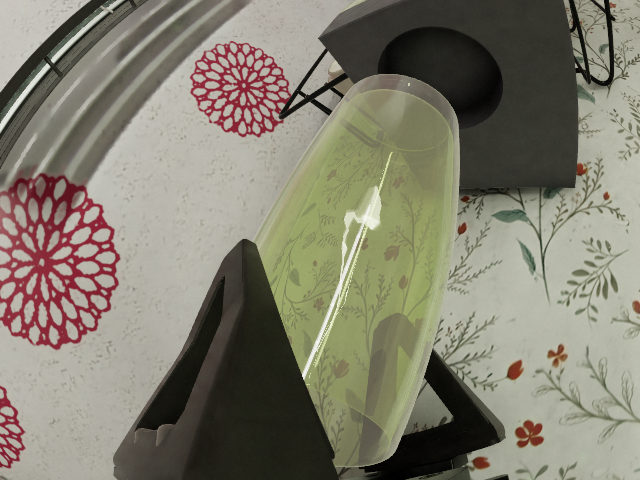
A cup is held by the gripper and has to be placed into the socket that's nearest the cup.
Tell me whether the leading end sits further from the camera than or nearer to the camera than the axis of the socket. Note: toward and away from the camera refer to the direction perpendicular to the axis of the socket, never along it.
Further
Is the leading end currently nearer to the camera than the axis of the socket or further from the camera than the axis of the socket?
Further
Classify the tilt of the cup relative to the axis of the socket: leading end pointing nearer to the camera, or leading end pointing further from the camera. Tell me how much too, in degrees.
Nearer, 4°
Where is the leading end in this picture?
(400, 117)
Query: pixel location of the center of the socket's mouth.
(439, 83)
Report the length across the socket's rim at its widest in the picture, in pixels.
128 px
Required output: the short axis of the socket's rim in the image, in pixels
99 px
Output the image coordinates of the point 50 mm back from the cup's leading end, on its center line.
(374, 200)
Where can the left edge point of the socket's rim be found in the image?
(377, 68)
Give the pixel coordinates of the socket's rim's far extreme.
(427, 126)
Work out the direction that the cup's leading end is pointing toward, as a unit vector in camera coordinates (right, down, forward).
[0.35, -0.90, 0.24]
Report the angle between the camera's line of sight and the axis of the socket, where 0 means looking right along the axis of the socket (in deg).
35°
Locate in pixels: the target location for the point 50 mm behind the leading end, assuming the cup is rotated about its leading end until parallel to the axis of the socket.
(375, 196)
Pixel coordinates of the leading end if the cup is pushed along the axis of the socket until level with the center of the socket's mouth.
(408, 89)
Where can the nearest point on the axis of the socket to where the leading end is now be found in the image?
(434, 112)
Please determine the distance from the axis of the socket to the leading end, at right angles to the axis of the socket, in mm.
18.6 mm
